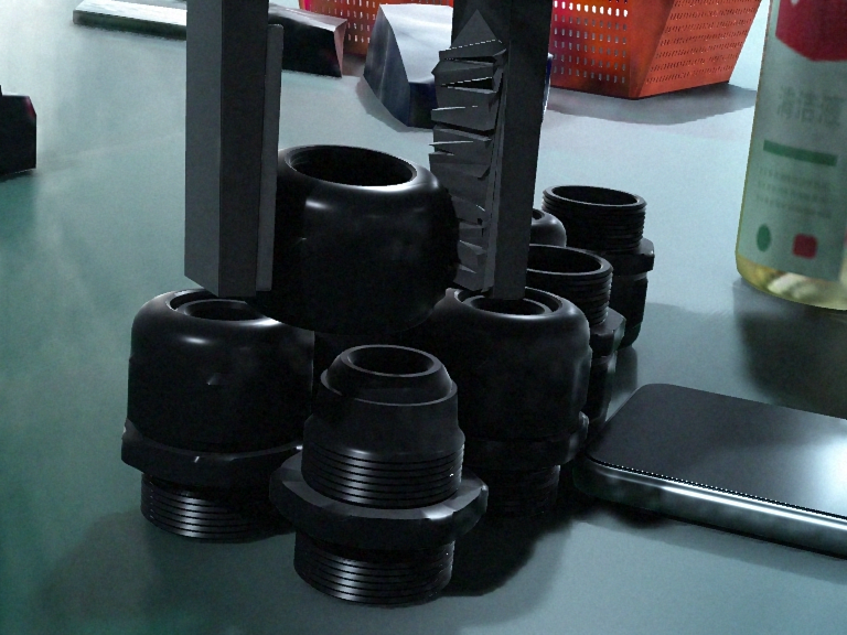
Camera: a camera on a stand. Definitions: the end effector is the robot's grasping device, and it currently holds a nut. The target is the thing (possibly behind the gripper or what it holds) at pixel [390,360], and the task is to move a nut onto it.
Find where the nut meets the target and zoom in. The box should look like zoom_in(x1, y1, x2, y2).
zoom_in(100, 80, 470, 450)
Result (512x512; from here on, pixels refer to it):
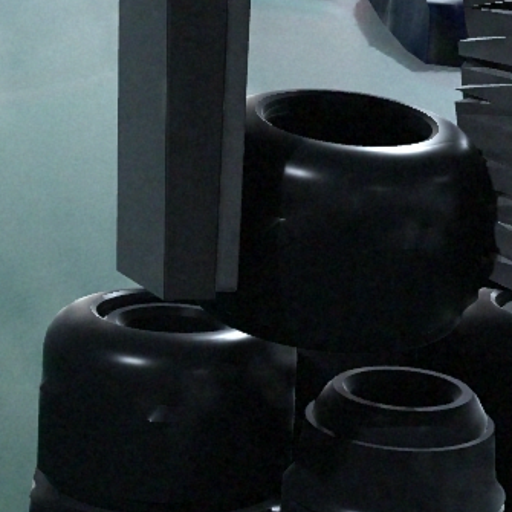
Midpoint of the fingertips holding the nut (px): (349, 279)
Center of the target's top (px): (402, 387)

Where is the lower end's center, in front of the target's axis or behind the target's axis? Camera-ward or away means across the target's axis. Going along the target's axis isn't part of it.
In front

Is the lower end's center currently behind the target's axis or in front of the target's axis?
In front
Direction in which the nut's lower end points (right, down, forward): [-0.13, 0.92, 0.37]
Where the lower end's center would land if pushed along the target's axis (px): (319, 389)

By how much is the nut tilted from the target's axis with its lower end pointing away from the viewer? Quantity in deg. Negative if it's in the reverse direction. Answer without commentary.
6

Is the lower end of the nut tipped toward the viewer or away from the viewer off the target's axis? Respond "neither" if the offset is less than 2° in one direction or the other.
Away
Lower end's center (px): (326, 299)

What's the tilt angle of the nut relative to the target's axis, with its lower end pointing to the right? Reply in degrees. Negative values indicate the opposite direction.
-2

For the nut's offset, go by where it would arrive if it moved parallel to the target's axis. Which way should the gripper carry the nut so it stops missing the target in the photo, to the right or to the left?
It should carry it to the right.

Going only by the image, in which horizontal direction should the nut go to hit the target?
Rightward
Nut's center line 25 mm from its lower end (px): (346, 128)
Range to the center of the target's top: 30.2 cm
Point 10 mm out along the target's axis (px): (408, 320)
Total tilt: 6°
